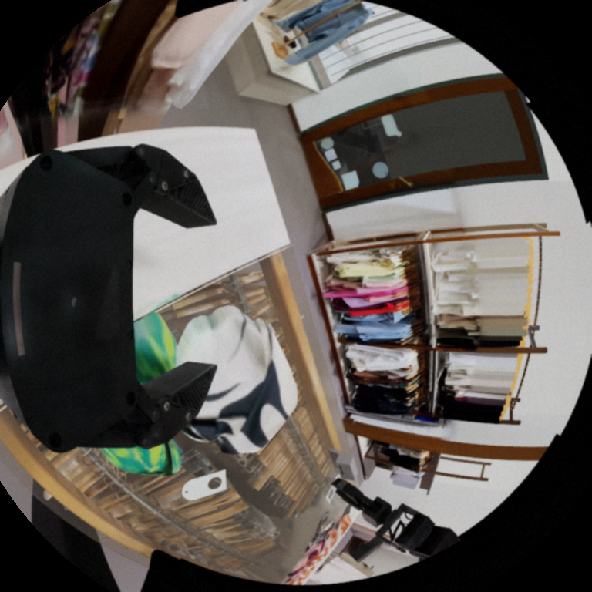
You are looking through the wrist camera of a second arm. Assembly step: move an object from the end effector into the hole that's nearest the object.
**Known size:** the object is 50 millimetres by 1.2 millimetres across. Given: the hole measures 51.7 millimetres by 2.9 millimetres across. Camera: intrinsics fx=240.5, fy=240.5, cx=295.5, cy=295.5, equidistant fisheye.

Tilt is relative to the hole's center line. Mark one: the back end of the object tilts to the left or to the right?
left
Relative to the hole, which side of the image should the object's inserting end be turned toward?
Left
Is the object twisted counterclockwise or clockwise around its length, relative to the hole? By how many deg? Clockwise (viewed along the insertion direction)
0°
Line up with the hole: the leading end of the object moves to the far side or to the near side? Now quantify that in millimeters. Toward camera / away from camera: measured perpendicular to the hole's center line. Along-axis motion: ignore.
Unclear from this view: probably between 31.0 mm to the near side and 1.0 mm to the near side. I'd look again from closer, or from another side.
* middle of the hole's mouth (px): (341, 470)
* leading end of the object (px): (339, 475)
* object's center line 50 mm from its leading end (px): (332, 489)
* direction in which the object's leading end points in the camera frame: [0.46, -0.39, 0.80]
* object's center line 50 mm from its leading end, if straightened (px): (333, 490)
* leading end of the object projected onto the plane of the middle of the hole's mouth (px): (341, 471)
